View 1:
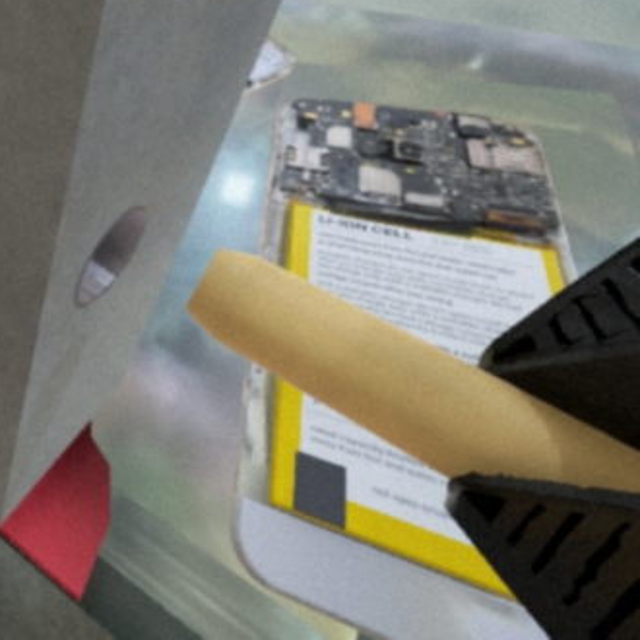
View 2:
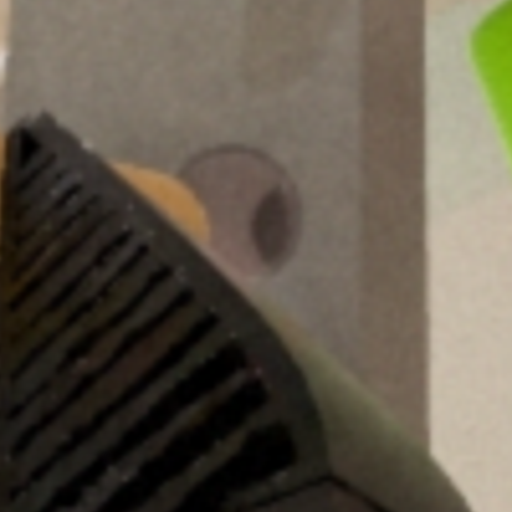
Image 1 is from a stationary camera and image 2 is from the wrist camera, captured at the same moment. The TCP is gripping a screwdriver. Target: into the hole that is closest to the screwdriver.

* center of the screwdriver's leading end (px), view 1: (201, 278)
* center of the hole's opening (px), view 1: (112, 257)
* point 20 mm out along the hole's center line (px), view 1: (235, 340)
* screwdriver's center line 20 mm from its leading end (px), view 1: (354, 361)
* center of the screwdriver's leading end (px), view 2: (171, 231)
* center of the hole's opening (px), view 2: (231, 215)
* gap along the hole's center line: 12.2 mm
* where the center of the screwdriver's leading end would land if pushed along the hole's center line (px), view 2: (202, 236)
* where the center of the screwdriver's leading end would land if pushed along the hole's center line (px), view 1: (130, 233)

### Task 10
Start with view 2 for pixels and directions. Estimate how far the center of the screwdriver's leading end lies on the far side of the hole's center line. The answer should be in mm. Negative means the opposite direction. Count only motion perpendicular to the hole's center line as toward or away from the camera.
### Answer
+3.5

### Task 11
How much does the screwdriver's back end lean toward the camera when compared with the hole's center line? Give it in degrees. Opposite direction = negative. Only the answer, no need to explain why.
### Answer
-8

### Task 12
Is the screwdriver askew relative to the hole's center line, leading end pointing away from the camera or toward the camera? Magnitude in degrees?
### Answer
toward, 8°

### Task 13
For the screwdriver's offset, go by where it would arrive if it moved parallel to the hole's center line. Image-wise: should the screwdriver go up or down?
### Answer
Up

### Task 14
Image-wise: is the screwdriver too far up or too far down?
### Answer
Too far down

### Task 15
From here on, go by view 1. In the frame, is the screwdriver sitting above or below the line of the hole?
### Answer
Above
